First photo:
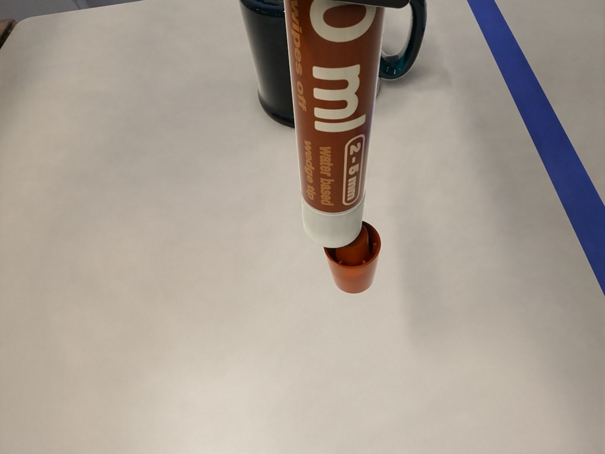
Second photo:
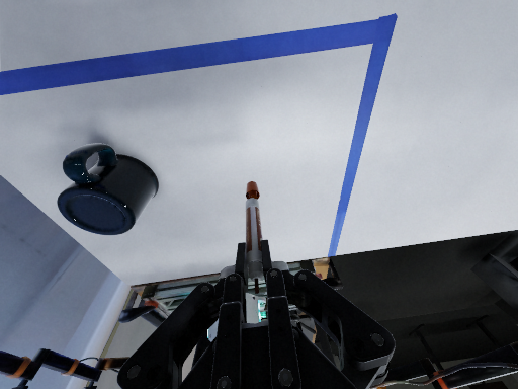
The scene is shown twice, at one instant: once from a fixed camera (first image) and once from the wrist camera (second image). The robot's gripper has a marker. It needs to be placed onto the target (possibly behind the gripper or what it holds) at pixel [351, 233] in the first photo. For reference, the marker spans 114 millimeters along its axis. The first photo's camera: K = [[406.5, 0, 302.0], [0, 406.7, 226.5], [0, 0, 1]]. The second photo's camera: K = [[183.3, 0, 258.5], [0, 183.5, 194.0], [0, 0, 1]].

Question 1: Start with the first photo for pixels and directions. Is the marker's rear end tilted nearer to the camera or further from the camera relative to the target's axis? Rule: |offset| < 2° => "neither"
neither
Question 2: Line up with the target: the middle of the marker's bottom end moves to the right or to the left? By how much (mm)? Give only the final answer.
5.5 mm right
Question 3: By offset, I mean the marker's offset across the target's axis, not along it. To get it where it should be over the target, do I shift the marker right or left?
right
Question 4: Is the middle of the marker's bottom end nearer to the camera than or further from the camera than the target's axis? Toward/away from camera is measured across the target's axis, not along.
Further
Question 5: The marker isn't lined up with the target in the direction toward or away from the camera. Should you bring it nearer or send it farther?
Nearer
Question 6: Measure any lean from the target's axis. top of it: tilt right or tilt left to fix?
left
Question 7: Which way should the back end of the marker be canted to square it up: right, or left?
It should be canted left.
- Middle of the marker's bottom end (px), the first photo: (332, 223)
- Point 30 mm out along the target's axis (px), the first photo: (348, 168)
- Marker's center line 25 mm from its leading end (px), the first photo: (333, 167)
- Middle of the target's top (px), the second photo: (253, 198)
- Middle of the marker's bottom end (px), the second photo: (252, 203)
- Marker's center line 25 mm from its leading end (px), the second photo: (252, 216)
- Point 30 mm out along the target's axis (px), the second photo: (254, 214)
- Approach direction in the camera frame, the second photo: [-0.09, -0.61, 0.79]
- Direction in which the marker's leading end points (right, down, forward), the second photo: [-0.06, -0.55, 0.83]
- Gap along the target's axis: 3.3 mm
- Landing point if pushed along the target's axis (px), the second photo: (252, 201)
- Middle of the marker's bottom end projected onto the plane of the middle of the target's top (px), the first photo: (333, 229)
